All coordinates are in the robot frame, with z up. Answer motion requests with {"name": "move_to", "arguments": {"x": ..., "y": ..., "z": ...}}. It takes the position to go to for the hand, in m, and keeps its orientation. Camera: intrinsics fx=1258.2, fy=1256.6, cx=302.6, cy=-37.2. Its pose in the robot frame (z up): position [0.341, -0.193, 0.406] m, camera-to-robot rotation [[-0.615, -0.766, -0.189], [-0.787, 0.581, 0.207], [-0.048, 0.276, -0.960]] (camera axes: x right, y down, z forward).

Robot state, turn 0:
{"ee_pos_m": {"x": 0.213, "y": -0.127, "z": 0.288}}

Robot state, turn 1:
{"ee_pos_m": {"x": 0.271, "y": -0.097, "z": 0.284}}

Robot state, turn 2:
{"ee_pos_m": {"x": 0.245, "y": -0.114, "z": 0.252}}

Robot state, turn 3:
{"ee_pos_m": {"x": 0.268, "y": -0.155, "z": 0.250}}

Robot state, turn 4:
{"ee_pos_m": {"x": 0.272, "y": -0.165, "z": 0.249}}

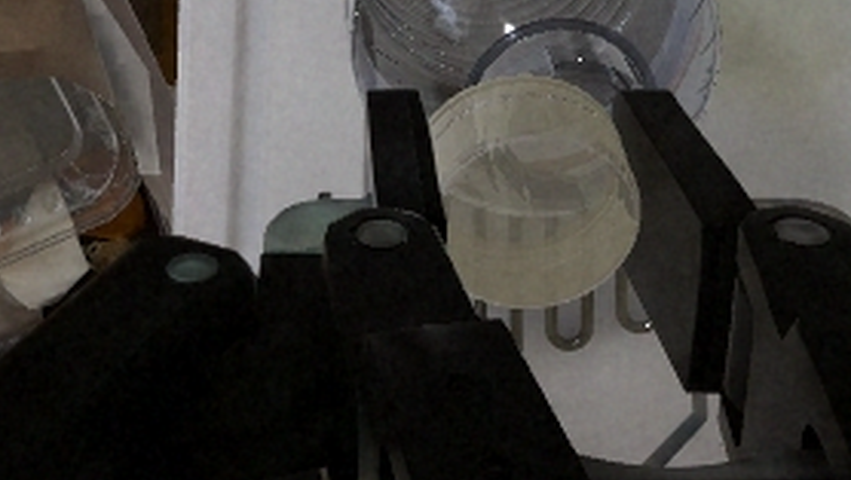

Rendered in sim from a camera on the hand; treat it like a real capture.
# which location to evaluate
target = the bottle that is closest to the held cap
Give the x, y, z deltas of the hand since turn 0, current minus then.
{"x": 0.059, "y": -0.038, "z": -0.039}
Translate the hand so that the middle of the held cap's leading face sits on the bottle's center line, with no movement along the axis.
{"name": "move_to", "arguments": {"x": 0.267, "y": -0.172, "z": 0.249}}
